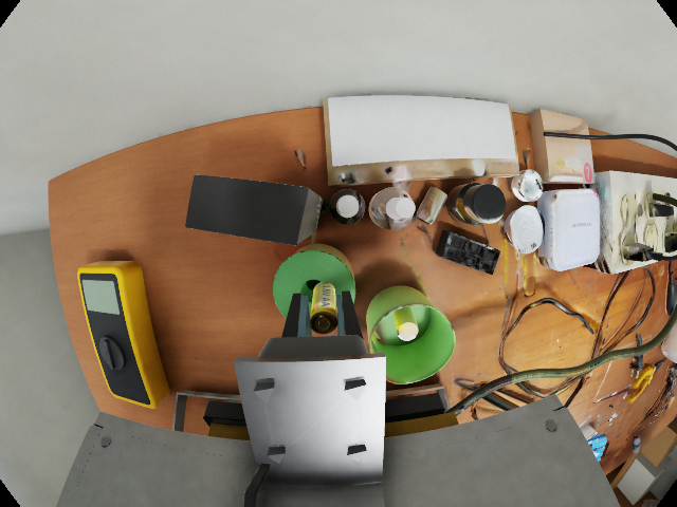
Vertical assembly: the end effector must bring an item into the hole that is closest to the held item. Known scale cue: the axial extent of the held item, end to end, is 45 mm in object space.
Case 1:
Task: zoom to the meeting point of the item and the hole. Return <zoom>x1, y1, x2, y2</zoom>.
<zoom>260, 250, 370, 360</zoom>
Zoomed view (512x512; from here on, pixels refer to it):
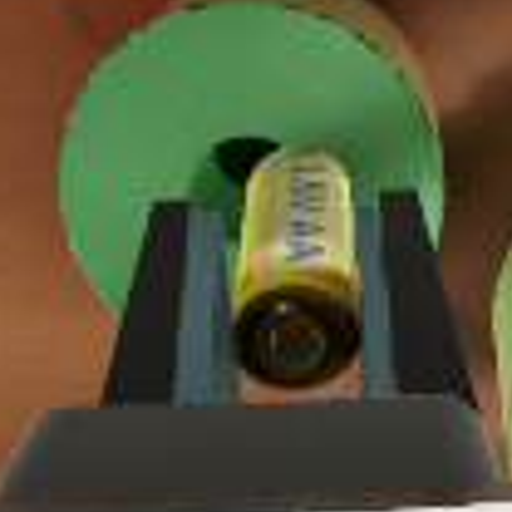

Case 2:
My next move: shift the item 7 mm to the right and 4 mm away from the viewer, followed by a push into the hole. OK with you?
No. That move goes the wrong way. Tilt the item's tail end 5 degrees to the left and 4 degrees toward the viewer, pivoting on its leading end. Shift the item 7 mm to the left and 4 mm away from the viewer. Then guide it straight in.
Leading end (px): [298, 192]
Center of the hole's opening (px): [247, 193]
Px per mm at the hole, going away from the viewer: 6.7
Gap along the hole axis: 4 mm
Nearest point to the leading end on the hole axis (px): [245, 201]
